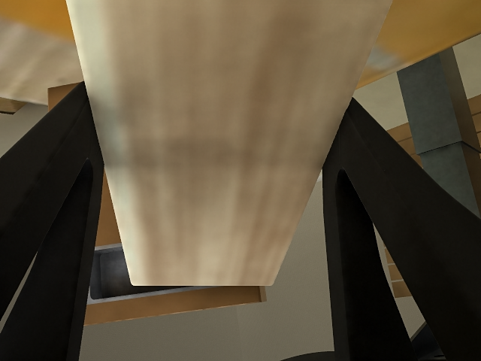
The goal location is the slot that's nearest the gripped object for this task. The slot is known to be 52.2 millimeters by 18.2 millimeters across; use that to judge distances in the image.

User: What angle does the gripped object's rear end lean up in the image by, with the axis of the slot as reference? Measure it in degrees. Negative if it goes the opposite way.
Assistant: +21
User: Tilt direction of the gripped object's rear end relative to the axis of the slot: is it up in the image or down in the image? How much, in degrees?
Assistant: 21° up
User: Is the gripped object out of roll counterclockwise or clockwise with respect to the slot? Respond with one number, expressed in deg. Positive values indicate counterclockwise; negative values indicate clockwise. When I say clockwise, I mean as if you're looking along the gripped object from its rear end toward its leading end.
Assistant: -5
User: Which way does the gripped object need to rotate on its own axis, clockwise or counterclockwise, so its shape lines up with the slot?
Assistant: counterclockwise
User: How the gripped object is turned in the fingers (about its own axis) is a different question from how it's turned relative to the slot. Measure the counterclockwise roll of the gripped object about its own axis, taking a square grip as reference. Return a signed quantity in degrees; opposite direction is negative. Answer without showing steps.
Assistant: +1
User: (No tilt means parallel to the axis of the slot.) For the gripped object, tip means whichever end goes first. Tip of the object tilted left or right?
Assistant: Left
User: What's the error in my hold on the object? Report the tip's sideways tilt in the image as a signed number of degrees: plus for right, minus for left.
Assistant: -13°
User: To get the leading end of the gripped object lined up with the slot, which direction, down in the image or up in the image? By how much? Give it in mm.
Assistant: 1.4 mm up
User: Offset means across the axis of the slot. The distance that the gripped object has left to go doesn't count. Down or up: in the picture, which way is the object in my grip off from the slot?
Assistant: down
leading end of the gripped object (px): x=203, y=267
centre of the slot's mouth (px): x=156, y=265
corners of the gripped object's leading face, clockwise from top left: x=134, y=248, x=270, y=250, x=273, y=287, x=130, y=287
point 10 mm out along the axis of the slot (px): x=147, y=264
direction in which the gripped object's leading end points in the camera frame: [-0.11, 0.57, 0.81]
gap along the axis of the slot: 9.6 mm
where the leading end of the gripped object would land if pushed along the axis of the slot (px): x=208, y=269
